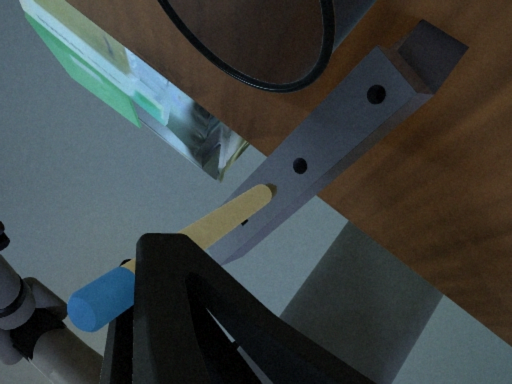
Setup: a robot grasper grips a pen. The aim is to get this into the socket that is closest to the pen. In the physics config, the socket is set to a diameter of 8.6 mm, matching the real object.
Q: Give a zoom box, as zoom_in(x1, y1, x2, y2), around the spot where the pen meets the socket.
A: zoom_in(220, 70, 380, 230)
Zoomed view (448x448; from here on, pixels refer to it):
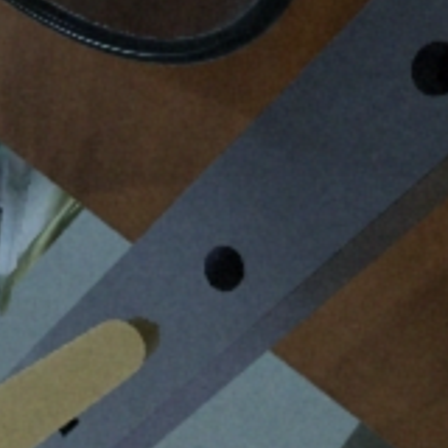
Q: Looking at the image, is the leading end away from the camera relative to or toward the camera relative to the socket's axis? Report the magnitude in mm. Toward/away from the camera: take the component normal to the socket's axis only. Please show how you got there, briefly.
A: Leading end at (155, 327), socket at (223, 268)
Gap along the axis ≈ 28.1 mm
Pushed straight in, it lands at (244, 304)
Its miss has a component of 12.2 px toward the camera
Scale that way ≈ 4.62 px/mm
Offset = 12.2 / 4.62 = 2.6 mm
=> Toward, 2.6 mm
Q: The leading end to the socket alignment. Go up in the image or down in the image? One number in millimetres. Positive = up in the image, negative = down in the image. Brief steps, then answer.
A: Leading end at (155, 327), socket at (223, 268)
Gap along the axis ≈ 28.1 mm
Pushed straight in, it lands at (244, 304)
Its miss has a component of 39.8 px down in the image
Scale that way ≈ 5.42 px/mm
Offset = 39.8 / 5.42 = 7.3 mm
=> 7.3
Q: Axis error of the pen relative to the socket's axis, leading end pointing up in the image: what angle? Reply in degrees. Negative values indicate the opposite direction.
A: 8
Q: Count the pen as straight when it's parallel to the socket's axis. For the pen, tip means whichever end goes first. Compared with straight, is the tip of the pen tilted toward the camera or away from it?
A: The tip is tilted 13° away from the camera.
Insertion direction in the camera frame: [0.62, -0.16, 0.77]
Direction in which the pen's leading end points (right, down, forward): [0.40, -0.25, 0.88]
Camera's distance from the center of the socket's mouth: 21.3 cm
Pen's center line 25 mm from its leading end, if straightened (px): (58, 351)
